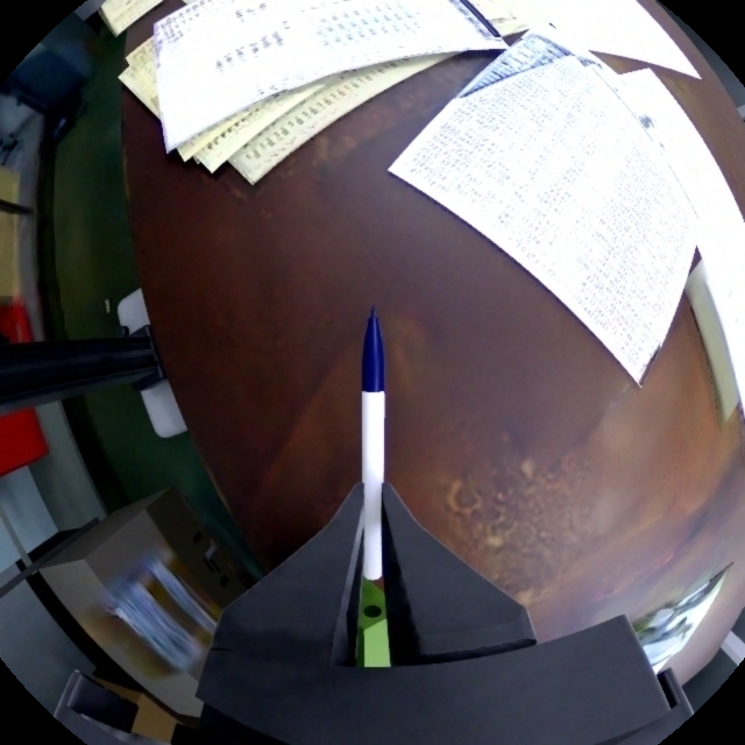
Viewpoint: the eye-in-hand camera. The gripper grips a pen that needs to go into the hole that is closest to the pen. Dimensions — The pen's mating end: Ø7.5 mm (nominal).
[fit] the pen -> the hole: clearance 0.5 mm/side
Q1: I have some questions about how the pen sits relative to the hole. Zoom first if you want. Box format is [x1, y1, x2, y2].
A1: [300, 510, 440, 650]
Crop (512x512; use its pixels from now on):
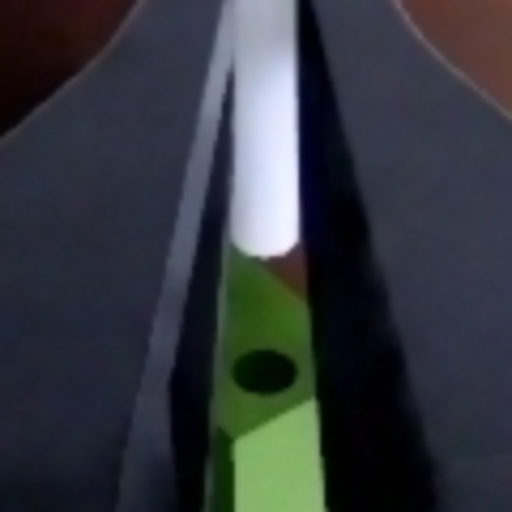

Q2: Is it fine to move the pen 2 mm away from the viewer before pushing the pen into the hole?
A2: Yes. It's already straight, so go ahead.
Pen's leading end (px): (264, 235)
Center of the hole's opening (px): (264, 371)
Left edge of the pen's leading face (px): (231, 235)
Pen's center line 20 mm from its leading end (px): (265, 103)
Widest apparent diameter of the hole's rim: 67 px
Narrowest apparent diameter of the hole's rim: 46 px
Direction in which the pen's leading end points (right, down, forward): [0.00, 0.99, 0.13]
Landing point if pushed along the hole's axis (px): (263, 380)
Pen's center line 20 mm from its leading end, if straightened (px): (266, 102)
